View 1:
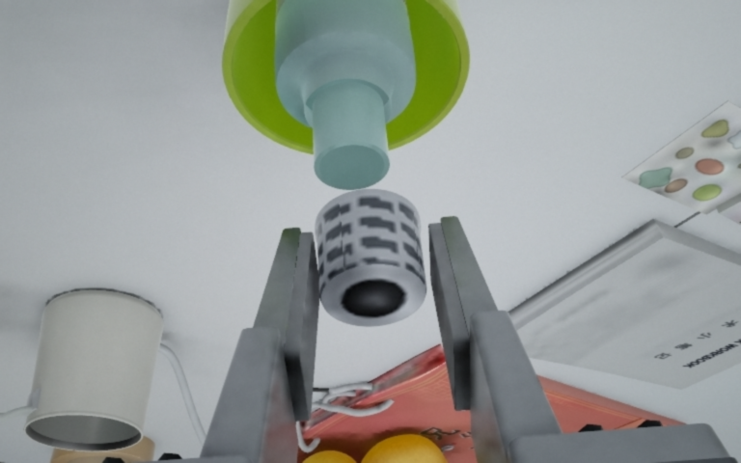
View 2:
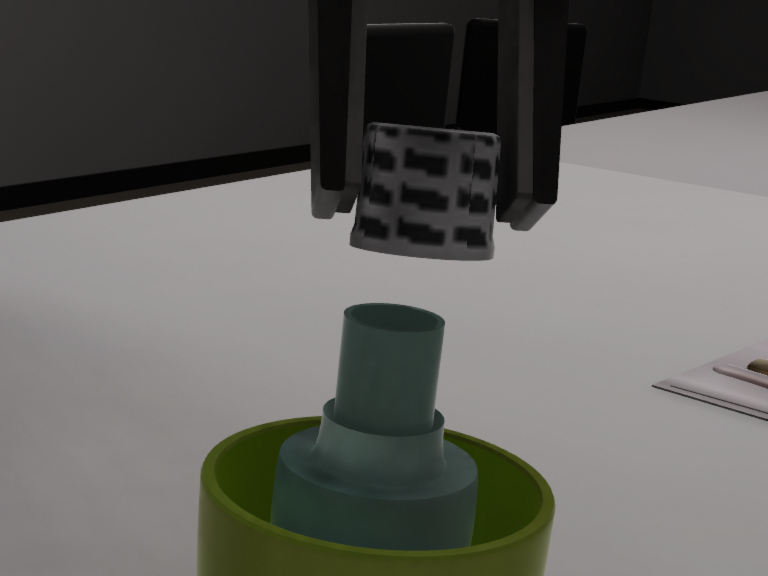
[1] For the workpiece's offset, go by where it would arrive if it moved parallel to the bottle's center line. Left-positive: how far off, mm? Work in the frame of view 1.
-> -3.1 mm
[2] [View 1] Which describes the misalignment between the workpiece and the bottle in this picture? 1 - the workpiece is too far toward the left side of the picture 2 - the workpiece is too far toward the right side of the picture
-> 2
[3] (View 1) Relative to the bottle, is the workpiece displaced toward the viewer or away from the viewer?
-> Away from the viewer
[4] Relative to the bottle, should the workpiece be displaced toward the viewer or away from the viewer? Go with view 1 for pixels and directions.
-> Toward the viewer
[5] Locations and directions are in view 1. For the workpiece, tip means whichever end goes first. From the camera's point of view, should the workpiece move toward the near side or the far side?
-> Toward the near side.
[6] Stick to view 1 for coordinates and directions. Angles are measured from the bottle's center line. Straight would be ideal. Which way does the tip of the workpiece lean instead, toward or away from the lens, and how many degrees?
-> Away from the lens, 7°
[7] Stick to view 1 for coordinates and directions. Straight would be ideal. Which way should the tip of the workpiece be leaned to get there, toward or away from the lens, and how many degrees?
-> Toward the lens, 7°
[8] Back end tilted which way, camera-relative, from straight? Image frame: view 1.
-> Toward the camera.
